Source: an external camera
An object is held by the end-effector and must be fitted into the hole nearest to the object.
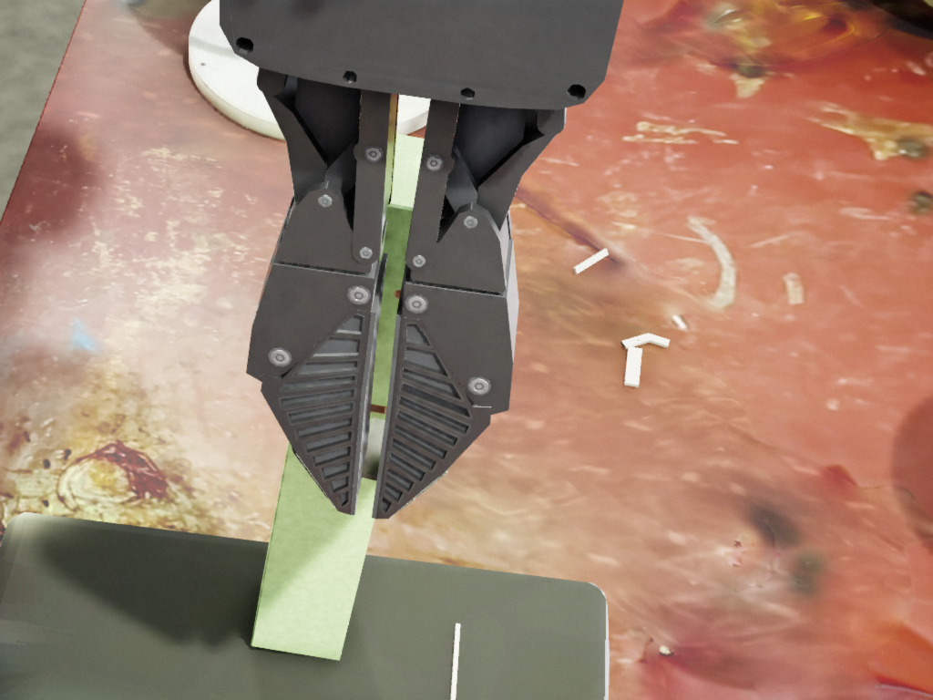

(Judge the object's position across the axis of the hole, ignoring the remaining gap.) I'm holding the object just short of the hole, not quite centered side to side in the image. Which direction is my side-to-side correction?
Leftward.

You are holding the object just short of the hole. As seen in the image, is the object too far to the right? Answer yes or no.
Yes

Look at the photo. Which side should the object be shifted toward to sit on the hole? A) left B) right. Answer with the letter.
A

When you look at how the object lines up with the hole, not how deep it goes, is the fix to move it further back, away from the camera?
No

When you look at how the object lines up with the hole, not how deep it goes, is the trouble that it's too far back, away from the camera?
Yes

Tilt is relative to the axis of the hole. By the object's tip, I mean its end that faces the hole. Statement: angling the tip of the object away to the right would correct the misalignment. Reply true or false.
false

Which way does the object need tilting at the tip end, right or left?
Left

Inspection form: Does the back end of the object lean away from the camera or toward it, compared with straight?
The back end leans 22° toward the camera.

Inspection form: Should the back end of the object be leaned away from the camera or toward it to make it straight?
The back end should be leaned 22° away from the camera.

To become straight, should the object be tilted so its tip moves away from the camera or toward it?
It should be tilted so its tip moves toward the camera.
